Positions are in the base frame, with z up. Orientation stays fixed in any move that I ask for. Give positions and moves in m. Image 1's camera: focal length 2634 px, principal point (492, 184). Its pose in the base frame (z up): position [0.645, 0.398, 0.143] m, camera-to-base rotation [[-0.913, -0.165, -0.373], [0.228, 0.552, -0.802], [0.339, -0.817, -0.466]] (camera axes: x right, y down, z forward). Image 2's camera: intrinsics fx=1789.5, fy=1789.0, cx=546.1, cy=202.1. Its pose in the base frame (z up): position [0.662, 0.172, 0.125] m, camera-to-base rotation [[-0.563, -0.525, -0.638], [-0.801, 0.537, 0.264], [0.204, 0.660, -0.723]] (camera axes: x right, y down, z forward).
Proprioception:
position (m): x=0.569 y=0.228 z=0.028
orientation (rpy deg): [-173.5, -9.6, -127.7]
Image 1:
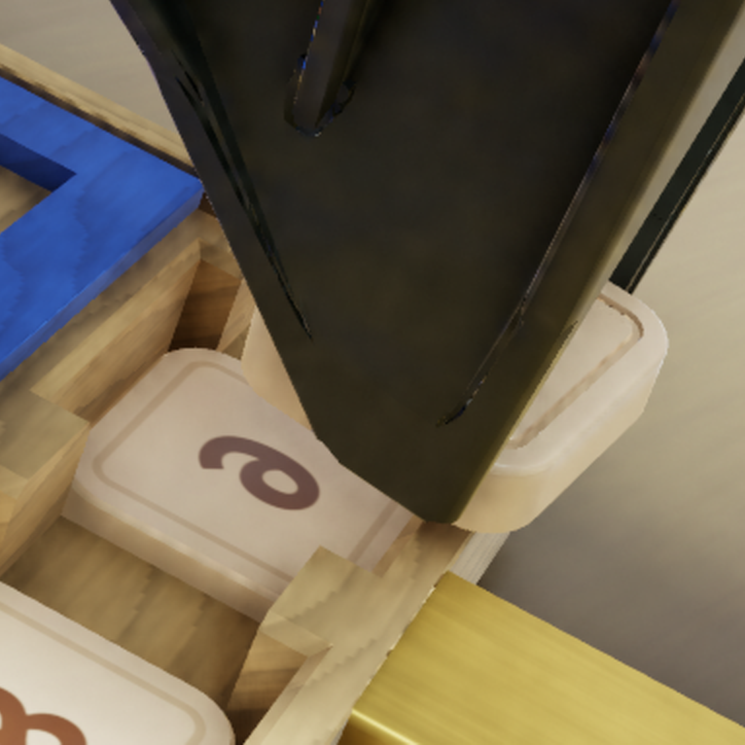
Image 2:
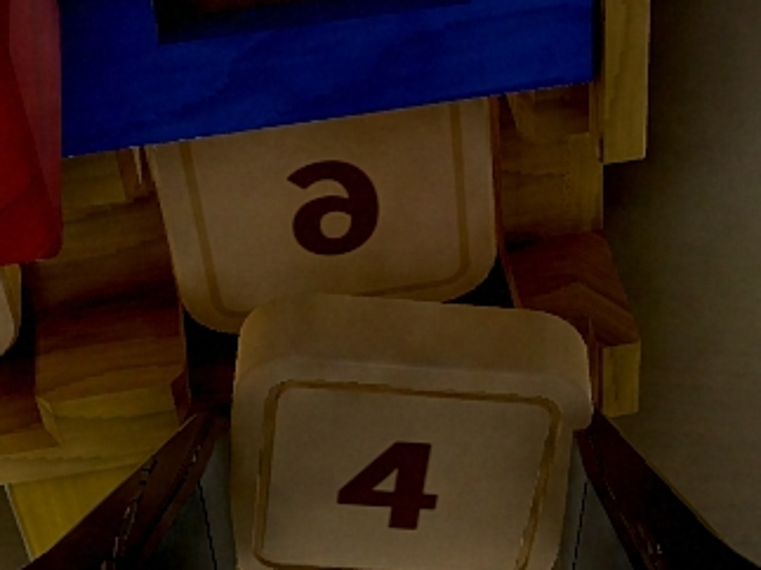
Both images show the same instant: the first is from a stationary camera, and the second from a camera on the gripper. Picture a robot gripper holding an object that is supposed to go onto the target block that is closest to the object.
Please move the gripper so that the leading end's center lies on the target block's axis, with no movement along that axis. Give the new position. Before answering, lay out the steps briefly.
Now at x=0.569 y=0.228 z=0.028
Move by x=0.011 y=-0.004 z=0.000
x: 0.569 + 0.011 = 0.580
y: 0.228 - 0.004 = 0.224
z: 0.028 + 0.000 = 0.028
Answer: x=0.580 y=0.224 z=0.028
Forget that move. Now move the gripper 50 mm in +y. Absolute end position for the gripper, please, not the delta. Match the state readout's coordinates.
x=0.569 y=0.278 z=0.028
